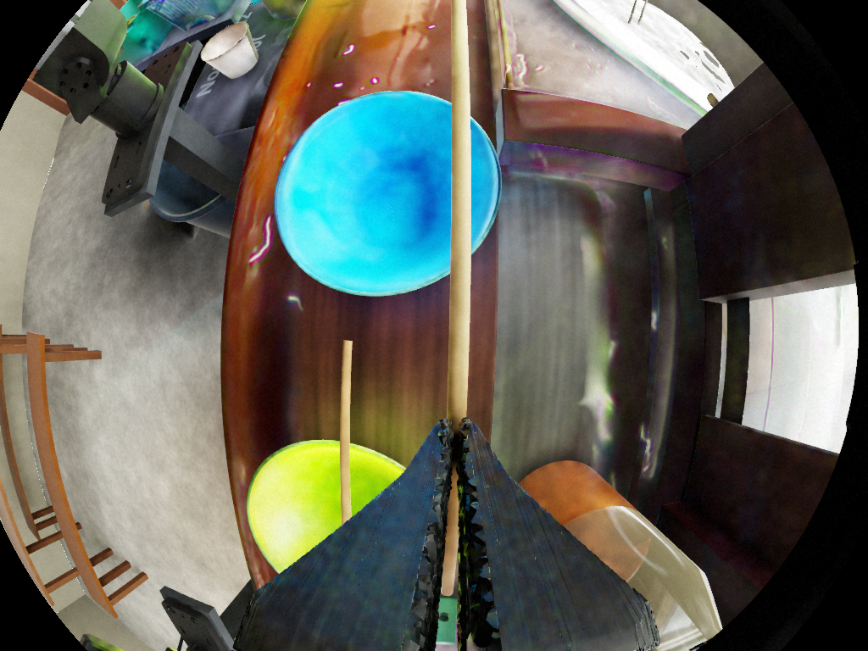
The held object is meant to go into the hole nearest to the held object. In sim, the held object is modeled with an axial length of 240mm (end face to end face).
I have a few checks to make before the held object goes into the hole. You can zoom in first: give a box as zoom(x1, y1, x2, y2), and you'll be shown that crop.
zoom(400, 540, 500, 640)
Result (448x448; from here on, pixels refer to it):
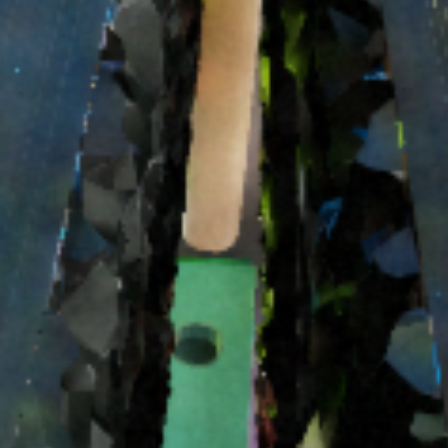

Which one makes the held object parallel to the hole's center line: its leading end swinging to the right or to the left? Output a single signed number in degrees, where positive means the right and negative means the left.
-1

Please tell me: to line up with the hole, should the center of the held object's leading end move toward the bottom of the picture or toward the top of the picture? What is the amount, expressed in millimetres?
up, 2.9 mm

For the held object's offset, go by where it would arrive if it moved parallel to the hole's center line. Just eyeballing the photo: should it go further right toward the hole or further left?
It should go further right.

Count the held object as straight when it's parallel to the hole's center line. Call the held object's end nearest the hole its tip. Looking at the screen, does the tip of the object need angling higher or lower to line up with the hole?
Higher

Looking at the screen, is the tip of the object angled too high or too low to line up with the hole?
Too low

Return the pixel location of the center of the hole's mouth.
[197, 344]

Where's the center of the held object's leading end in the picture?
[210, 228]

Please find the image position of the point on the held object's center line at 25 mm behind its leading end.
[217, 130]

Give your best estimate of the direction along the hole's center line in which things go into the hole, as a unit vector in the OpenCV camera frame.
[-0.01, 0.90, 0.44]

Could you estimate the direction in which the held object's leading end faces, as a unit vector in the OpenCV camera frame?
[0.00, 0.95, 0.30]

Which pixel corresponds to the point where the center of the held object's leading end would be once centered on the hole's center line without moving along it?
[220, 206]

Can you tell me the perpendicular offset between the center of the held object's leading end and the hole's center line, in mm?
3.1 mm
